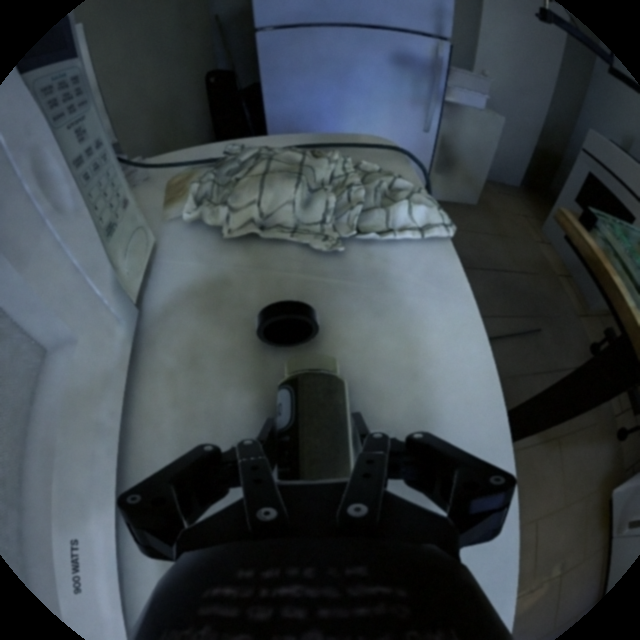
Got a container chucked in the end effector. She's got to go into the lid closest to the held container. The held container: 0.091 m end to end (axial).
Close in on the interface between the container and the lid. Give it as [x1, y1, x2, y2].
[180, 270, 400, 490]
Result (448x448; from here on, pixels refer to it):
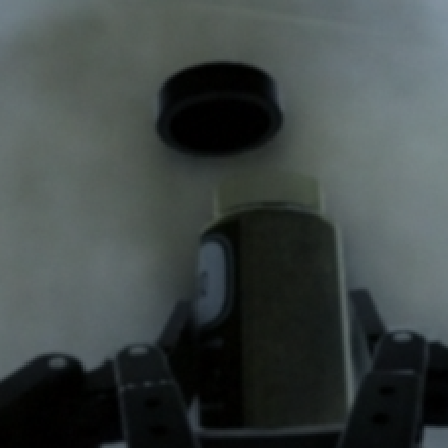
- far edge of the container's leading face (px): (269, 212)
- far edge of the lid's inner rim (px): (224, 151)
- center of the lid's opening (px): (219, 127)
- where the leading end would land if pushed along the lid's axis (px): (259, 122)
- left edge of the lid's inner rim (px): (169, 132)
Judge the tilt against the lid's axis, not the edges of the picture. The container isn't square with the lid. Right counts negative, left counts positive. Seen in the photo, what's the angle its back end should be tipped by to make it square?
-6°
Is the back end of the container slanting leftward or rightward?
It slants leftward.
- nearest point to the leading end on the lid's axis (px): (226, 198)
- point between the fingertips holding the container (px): (272, 322)
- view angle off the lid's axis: 59°
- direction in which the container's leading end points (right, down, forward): [-0.04, -0.84, 0.54]
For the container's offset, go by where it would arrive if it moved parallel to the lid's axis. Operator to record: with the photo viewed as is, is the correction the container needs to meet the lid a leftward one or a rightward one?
Leftward
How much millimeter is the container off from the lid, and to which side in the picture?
13.7 mm to the right
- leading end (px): (268, 193)
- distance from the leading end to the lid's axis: 13.7 mm
